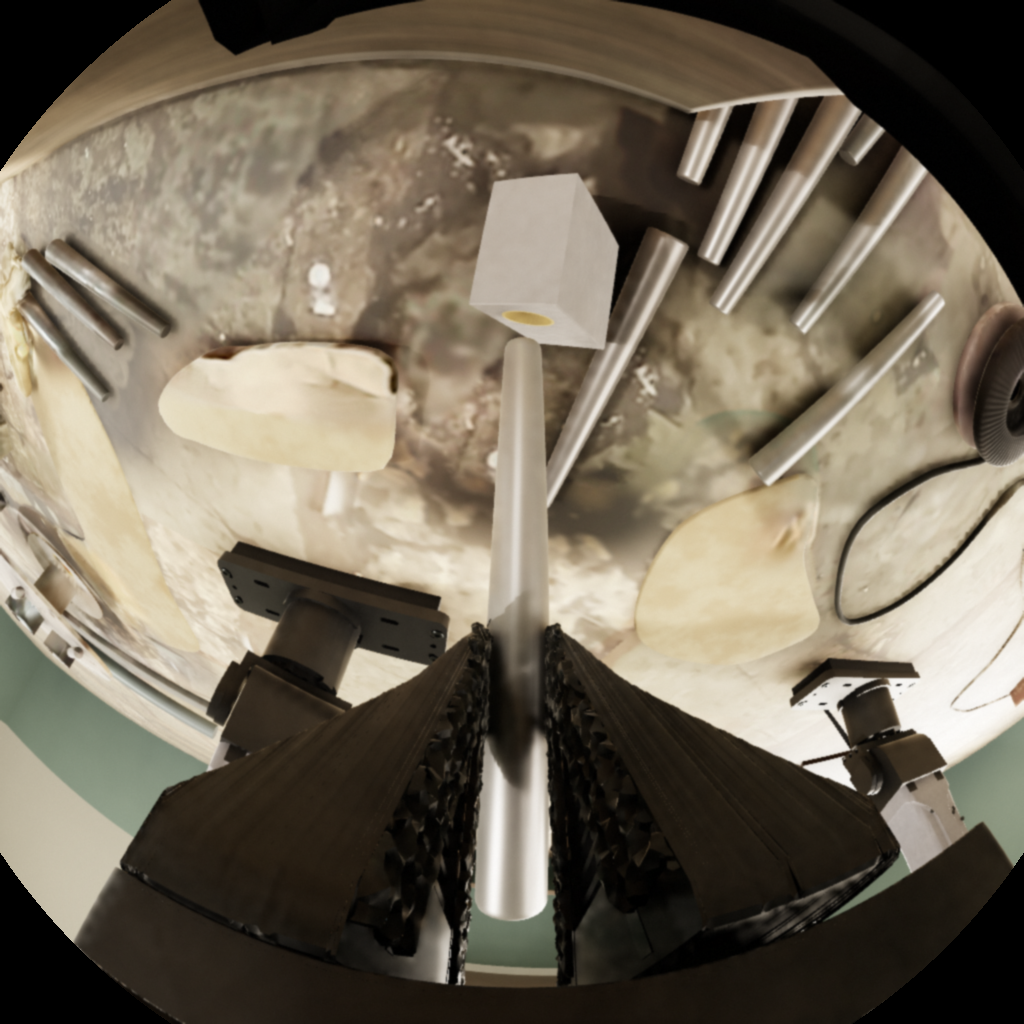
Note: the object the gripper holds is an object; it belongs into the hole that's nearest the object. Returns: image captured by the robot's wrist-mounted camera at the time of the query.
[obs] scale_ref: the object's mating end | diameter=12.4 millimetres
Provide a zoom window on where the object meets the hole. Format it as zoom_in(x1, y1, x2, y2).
zoom_in(420, 280, 610, 470)
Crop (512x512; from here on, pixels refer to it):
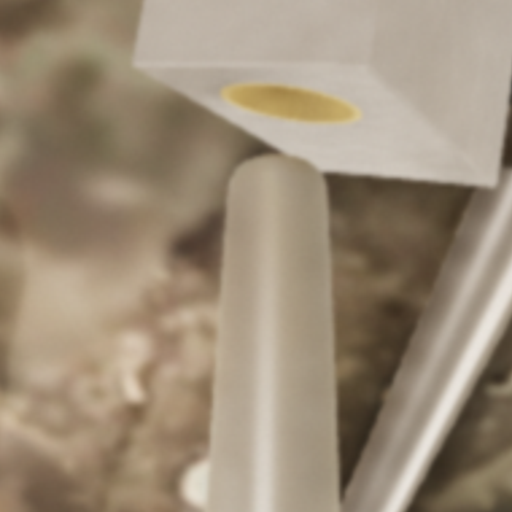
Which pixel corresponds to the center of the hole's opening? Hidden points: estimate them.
[291, 104]
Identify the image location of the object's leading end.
[277, 179]
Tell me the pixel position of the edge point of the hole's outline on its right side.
[354, 115]
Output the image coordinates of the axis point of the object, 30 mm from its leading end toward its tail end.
[274, 430]
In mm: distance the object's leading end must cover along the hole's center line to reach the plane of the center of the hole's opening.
9.5 mm
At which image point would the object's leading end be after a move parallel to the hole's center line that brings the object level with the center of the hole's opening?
[291, 96]
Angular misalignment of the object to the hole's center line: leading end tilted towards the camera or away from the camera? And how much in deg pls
Away, 27°
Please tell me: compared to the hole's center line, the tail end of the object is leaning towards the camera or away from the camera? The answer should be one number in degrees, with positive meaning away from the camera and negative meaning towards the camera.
-27
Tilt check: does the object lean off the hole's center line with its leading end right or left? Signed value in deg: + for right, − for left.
-7
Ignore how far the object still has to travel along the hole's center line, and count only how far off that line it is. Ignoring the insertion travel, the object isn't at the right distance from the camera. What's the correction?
Move it farther from the camera.
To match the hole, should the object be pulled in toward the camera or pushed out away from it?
Pushed out
